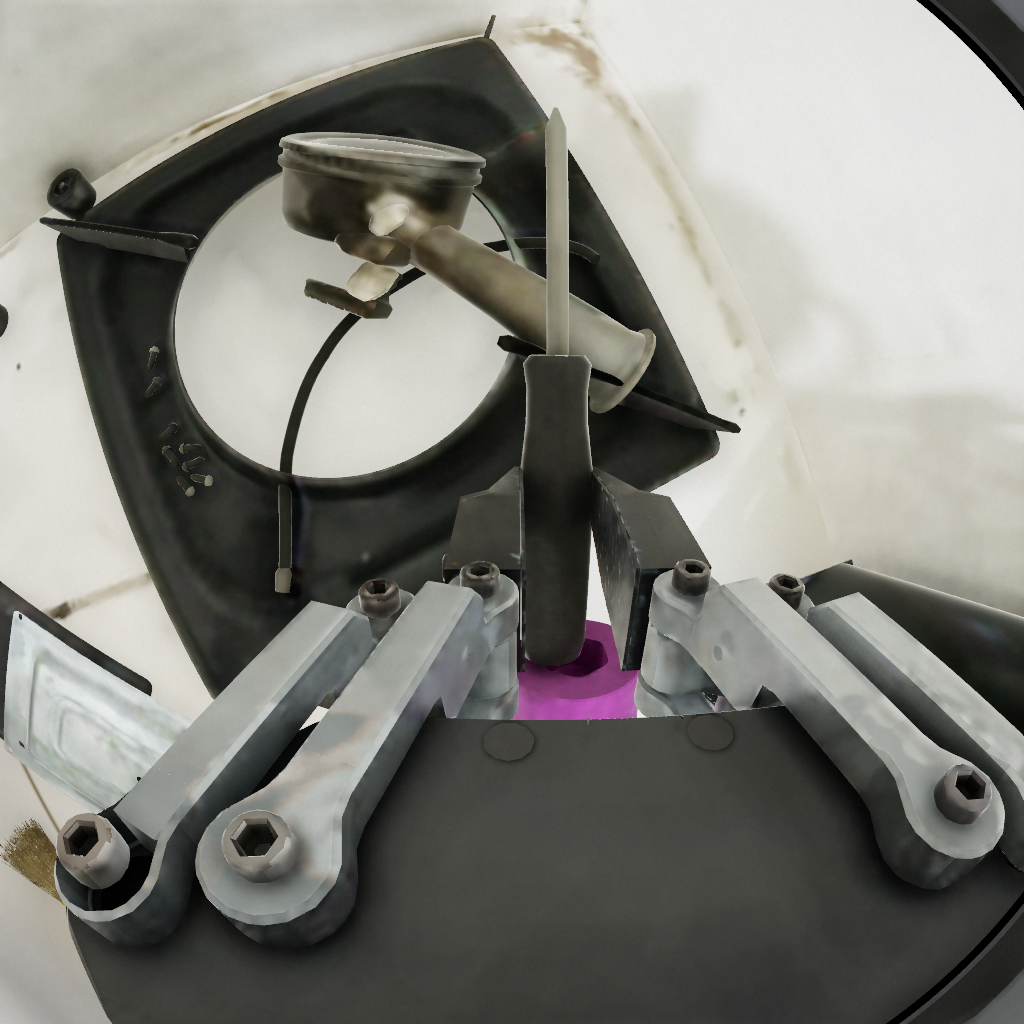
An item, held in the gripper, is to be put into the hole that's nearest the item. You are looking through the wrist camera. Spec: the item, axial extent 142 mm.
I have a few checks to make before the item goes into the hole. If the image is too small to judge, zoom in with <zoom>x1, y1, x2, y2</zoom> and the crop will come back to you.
<zoom>450, 390, 740, 680</zoom>
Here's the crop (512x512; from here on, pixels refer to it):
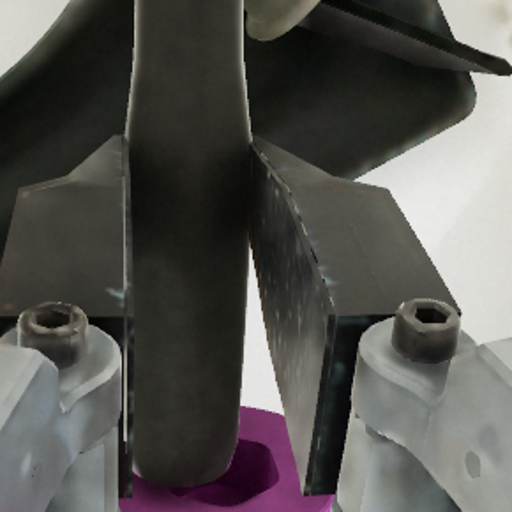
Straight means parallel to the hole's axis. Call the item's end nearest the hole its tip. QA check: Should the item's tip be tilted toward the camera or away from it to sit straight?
The tip should be tilted 4° away from the camera.
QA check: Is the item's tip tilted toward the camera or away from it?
The tip is tilted 4° toward the camera.
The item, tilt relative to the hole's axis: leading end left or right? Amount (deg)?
3 degrees left
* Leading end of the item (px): (178, 465)
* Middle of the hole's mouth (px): (220, 468)
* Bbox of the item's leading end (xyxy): [126, 438, 229, 495]
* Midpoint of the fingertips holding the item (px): (183, 152)
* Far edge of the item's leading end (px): (178, 438)
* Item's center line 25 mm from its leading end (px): (183, 323)
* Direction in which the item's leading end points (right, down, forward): [0.00, 0.95, 0.31]
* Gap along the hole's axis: 1 mm
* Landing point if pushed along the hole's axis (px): (178, 471)
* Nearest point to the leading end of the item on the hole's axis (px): (220, 463)
